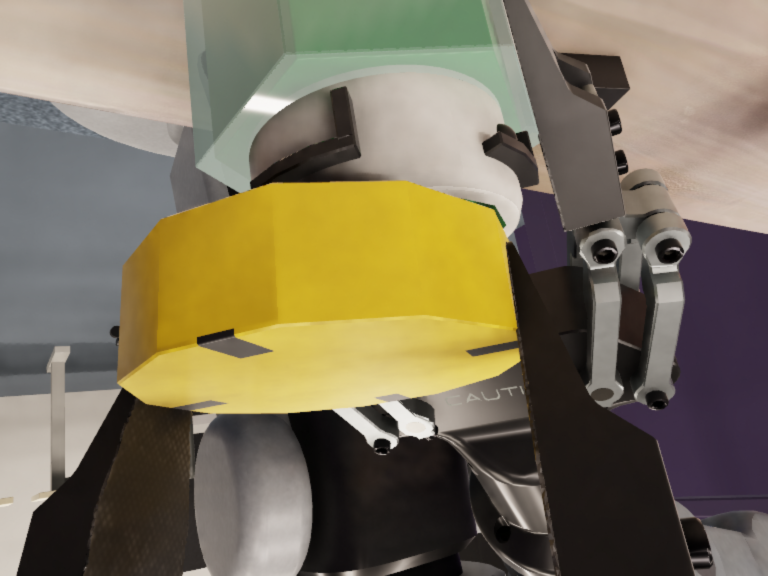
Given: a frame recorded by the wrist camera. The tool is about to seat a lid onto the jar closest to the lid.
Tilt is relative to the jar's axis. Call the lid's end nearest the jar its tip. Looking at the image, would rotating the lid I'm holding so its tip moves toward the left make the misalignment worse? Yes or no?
No

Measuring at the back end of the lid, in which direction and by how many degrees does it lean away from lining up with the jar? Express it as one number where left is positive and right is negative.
+3°

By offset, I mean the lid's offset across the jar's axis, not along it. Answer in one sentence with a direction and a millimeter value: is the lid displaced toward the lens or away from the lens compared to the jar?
It is displaced 0.8 mm toward the lens.

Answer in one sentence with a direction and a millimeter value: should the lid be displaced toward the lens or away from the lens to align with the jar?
It should be displaced 0.8 mm away from the lens.

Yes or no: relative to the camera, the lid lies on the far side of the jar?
No

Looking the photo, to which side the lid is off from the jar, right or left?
Left

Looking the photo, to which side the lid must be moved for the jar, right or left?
Right

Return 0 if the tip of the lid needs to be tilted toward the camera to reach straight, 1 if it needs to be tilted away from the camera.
0

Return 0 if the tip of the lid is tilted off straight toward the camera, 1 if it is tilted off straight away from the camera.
1

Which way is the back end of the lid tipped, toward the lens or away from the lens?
Toward the lens
